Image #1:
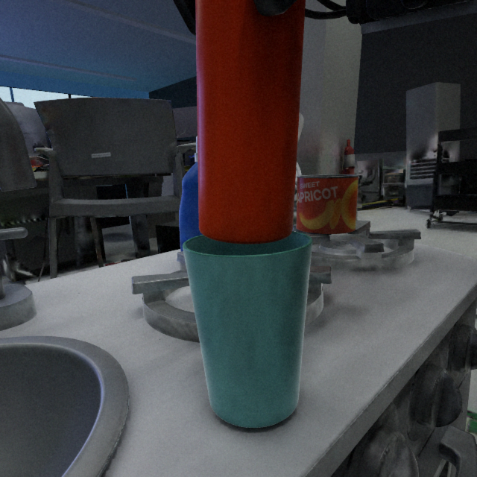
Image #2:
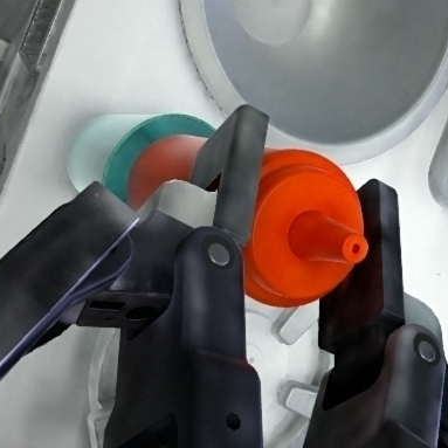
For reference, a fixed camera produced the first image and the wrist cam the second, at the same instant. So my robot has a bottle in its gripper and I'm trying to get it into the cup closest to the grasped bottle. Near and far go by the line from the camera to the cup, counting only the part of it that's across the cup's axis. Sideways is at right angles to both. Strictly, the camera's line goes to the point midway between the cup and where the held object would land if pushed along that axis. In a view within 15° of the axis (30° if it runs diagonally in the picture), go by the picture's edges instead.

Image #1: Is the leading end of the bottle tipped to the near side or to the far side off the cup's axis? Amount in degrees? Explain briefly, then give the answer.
If it were straight, the bottle would be seen about 80° from end-on
It's seen about 74° from end-on
Its back end leans 80 - 74 = 6° to the near side, so its leading end points to the far side
So: Far side, 6 degrees
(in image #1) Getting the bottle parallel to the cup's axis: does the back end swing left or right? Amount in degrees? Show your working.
Leading end at (245, 230)
50 mm back along its center line: (248, 86)
If it were straight, that would be at (239, 89)
The difference has a component of 8.9 px right
At about 2.94 px/mm, that's 8.9 / 2.94 = 3.0 mm
Its back end leans asin(3.0 / 50) = 3° that way, so its leading end points left
So: Left, 3 degrees
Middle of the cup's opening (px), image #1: (247, 240)
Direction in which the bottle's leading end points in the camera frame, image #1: [-0.01, 0.95, 0.30]
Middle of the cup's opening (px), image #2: (173, 186)
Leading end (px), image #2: (178, 187)
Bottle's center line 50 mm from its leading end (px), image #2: (234, 207)
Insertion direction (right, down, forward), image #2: [-0.48, -0.15, 0.87]
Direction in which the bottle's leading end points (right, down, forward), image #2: [-0.39, -0.08, 0.92]
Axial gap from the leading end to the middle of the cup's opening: 3.7 mm
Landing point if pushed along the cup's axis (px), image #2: (174, 185)
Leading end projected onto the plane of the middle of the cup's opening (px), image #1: (246, 240)
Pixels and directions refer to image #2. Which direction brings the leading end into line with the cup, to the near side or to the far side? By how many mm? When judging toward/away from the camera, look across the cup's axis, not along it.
Near side, 0.1 mm
